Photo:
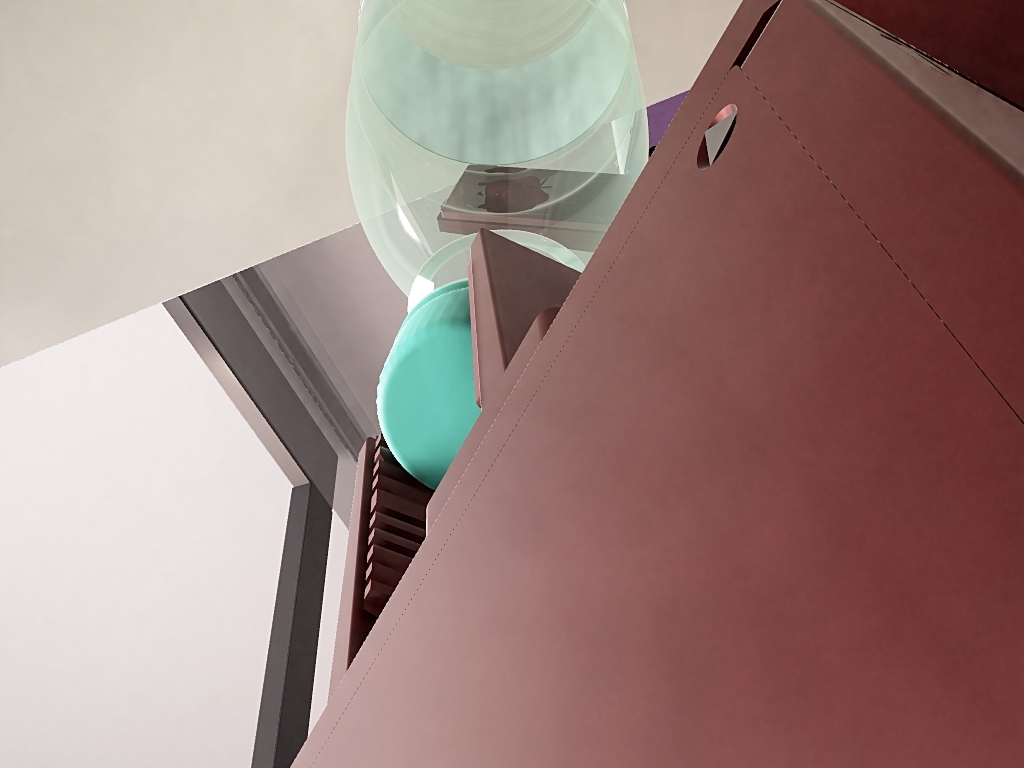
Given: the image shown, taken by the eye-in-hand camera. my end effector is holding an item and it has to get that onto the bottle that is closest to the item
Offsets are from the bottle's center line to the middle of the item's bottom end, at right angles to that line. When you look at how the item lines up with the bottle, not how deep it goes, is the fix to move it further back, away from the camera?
Yes
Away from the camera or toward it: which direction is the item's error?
Toward the camera.
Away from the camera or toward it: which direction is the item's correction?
Away from the camera.
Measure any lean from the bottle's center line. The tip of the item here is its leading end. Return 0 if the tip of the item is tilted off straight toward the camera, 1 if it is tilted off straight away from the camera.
1
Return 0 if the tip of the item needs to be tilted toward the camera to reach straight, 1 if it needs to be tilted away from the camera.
0
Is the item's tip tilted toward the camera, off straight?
No.
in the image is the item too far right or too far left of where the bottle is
too far left
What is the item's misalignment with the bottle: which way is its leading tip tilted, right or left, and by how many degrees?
Right, 8.2 degrees
